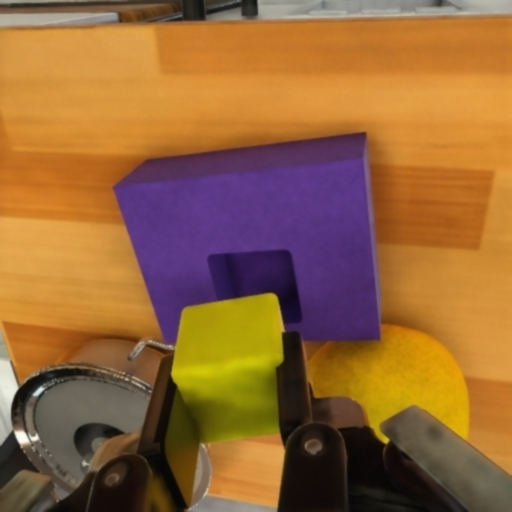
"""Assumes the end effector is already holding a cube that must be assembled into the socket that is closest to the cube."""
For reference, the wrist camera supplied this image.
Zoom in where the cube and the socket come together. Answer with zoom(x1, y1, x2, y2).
zoom(120, 180, 380, 440)
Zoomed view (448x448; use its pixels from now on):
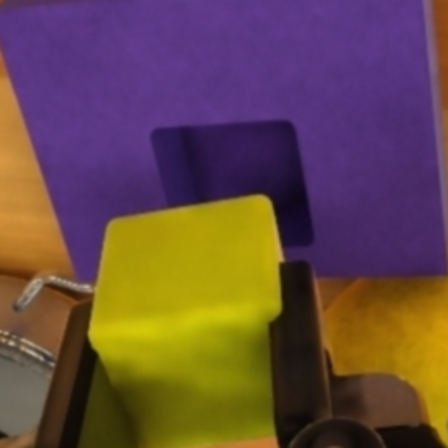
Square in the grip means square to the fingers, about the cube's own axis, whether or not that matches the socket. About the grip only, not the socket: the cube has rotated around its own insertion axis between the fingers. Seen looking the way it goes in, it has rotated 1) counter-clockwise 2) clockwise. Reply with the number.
2
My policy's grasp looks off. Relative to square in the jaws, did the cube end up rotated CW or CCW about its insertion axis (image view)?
CW
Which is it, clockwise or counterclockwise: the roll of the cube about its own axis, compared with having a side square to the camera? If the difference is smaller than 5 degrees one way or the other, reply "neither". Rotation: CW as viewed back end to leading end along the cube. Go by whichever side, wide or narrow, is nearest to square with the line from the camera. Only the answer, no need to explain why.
counterclockwise
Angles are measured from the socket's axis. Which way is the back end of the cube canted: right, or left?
It's canted right.
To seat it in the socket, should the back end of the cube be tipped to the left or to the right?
left
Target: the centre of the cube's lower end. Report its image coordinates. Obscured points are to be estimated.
(203, 264)
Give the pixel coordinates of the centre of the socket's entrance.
(233, 188)
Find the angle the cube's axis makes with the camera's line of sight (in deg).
40 degrees
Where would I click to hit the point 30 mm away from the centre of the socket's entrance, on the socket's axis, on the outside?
(196, 279)
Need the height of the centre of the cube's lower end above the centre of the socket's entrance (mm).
25.0 mm
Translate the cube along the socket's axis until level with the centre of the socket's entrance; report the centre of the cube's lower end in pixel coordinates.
(233, 190)
